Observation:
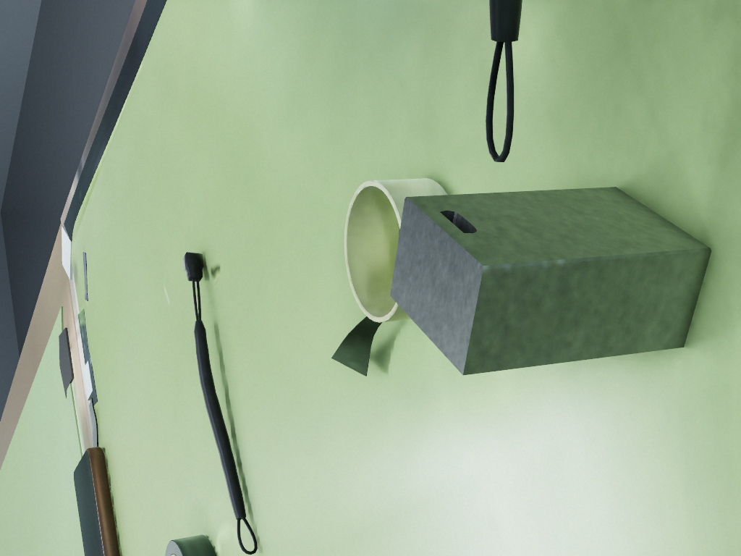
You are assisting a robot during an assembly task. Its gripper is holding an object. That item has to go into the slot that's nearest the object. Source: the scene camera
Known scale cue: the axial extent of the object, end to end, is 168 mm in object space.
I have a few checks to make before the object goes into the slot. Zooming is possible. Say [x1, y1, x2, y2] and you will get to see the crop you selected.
[330, 0, 700, 370]
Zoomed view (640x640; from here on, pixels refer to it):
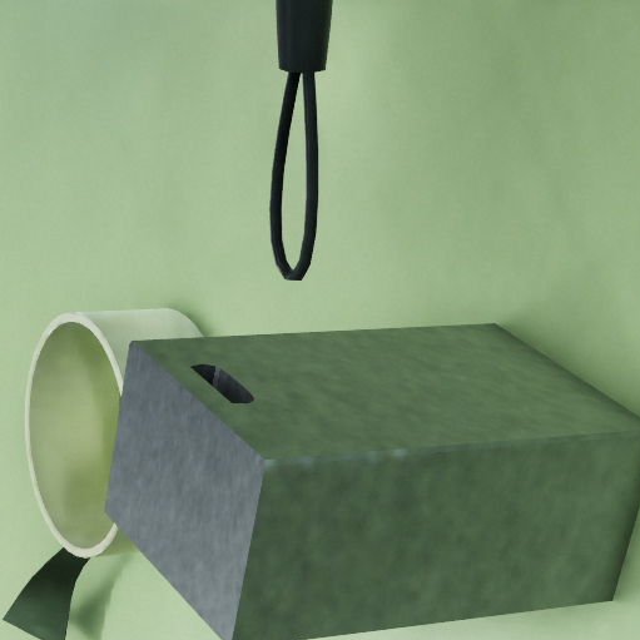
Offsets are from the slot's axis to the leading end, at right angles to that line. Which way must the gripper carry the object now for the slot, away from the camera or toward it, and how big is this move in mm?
Toward the camera, 3 mm.
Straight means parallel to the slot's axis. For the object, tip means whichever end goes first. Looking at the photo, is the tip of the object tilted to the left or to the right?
To the right.
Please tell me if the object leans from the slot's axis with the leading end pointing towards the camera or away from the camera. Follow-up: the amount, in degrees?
away, 3 degrees
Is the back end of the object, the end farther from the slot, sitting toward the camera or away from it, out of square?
Toward the camera
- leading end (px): x=289, y=281
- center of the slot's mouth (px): x=224, y=383
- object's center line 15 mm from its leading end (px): x=299, y=155
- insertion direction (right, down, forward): [-0.13, 0.89, 0.43]
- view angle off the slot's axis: 68 degrees
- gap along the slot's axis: 13 mm
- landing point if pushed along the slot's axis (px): x=270, y=382
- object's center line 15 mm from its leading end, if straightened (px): x=313, y=155
